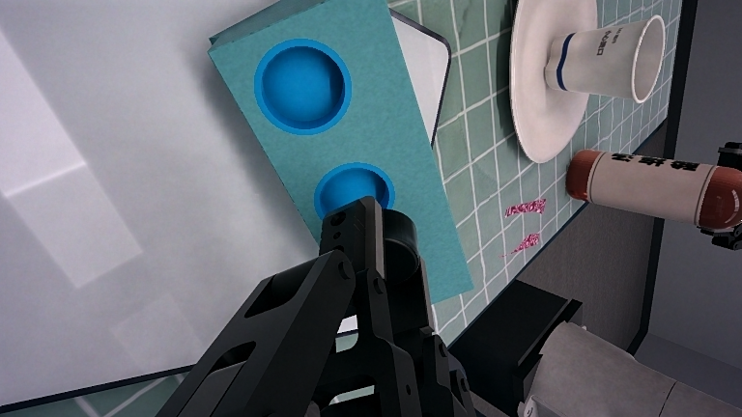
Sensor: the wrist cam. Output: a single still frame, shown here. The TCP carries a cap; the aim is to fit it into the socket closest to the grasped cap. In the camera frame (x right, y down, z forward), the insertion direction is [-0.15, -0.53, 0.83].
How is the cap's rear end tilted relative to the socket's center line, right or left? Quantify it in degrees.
10° left

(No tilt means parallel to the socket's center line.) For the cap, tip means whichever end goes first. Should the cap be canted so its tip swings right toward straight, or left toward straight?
Left

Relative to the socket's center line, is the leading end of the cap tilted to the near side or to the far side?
Near side

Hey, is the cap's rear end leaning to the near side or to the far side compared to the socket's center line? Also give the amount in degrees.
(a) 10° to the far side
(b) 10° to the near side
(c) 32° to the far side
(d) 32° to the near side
a
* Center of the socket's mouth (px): (354, 199)
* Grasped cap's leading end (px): (380, 234)
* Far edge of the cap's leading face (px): (386, 257)
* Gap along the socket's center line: 31 mm
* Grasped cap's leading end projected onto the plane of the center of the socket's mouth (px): (369, 197)
